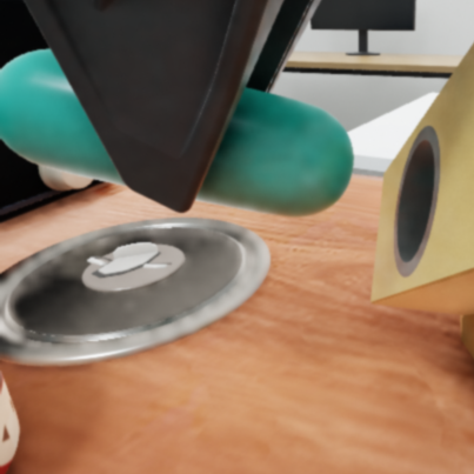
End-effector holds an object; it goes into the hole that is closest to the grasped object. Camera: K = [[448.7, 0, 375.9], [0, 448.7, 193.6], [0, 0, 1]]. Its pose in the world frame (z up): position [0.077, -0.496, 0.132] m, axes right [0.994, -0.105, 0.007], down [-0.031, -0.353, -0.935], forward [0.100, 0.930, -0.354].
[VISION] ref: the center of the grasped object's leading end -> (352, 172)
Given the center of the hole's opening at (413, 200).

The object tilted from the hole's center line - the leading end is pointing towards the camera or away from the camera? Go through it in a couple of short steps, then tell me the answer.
If it were straight, the object would be seen about 84° from end-on
It's seen about 90° from end-on
Its back end leans 90 - 84 = 6° away from the camera, so its leading end points towards the camera
Final answer: Towards
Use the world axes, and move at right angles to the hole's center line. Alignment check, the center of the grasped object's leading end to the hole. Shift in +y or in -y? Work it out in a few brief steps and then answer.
Move down in the image ≈ 4.0 mm, along [-0.20, -0.31, -0.93]
Move away from the camera ≈ 3.4 mm, along [-0.06, 0.95, -0.31]
y: 4.0 × -0.31 + 3.4 × 0.95 = 2.0 mm
Final answer: +y
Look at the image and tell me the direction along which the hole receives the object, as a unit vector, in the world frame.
[0.98, 0.00, -0.21]
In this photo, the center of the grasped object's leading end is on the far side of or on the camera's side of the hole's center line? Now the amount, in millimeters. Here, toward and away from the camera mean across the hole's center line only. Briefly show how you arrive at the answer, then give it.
Leading end at (352, 172), hole at (413, 200)
Gap along the axis ≈ 15.5 mm
Pushed straight in, it lands at (420, 184)
Its miss has a component of 3.9 px towards the camera
Scale that way ≈ 1.14 px/mm
Offset = 3.9 / 1.14 = 3.4 mm
Final answer: Camera's side, 3.4 mm
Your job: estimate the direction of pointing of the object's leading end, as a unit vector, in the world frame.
[0.97, -0.11, -0.21]
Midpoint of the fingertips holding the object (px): (182, 176)
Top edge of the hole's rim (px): (424, 140)
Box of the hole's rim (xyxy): [397, 140, 434, 262]
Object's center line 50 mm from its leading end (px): (118, 122)
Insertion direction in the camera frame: [0.97, 0.16, 0.17]
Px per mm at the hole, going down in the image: 4.3
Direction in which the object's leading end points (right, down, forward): [0.98, 0.21, 0.07]
